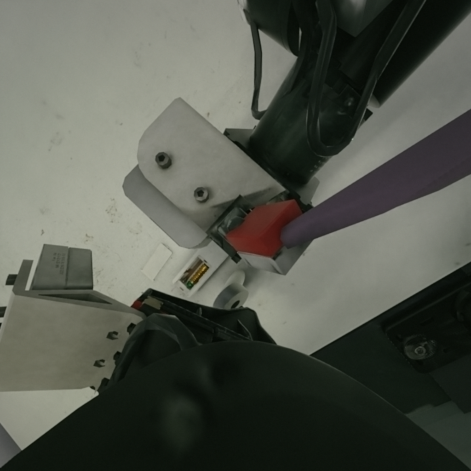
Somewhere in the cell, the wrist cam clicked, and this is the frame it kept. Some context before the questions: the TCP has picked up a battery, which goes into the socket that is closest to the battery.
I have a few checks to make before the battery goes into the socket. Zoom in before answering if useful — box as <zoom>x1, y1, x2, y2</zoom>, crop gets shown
<zoom>190, 260, 290, 360</zoom>
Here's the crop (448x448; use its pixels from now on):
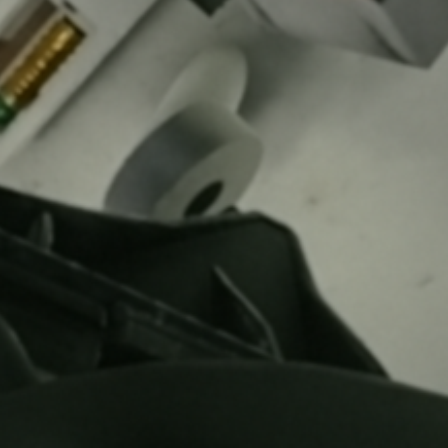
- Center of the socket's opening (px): x=203, y=201
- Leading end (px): x=217, y=215
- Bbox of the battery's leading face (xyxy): [202, 200, 232, 231]
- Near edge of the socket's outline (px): x=196, y=194
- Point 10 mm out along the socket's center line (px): x=228, y=229
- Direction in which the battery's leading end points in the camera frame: [-0.66, -0.52, 0.54]
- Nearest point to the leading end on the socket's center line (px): x=224, y=225
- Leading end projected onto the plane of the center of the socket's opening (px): x=195, y=191
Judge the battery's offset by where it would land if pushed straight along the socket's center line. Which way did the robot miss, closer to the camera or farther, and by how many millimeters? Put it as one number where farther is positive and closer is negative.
-9 mm
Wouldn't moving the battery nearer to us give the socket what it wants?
No
